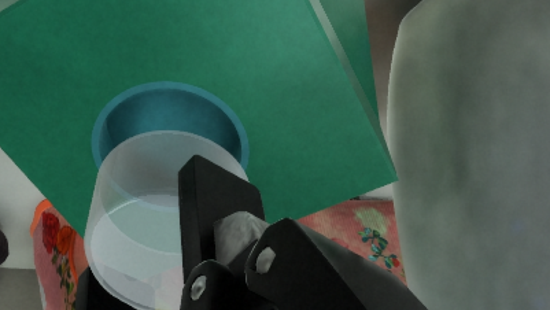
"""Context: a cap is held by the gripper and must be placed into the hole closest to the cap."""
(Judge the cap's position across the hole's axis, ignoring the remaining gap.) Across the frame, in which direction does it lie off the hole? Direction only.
right
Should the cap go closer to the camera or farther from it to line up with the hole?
Farther
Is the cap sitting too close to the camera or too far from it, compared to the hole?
Too close
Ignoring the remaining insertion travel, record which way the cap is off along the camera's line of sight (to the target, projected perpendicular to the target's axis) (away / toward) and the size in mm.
Toward, 5 mm
